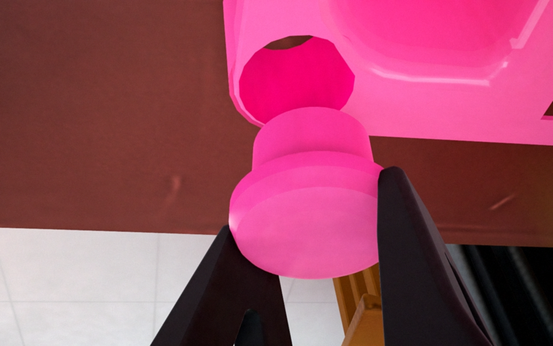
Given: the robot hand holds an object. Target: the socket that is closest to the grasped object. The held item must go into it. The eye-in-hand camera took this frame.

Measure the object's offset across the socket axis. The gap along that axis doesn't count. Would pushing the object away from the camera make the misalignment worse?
Yes

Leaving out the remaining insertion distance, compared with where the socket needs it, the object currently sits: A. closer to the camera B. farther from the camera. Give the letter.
B

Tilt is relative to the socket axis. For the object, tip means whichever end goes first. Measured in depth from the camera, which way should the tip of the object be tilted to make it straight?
Away from the camera

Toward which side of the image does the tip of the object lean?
Right

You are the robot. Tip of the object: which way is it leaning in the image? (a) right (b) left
a
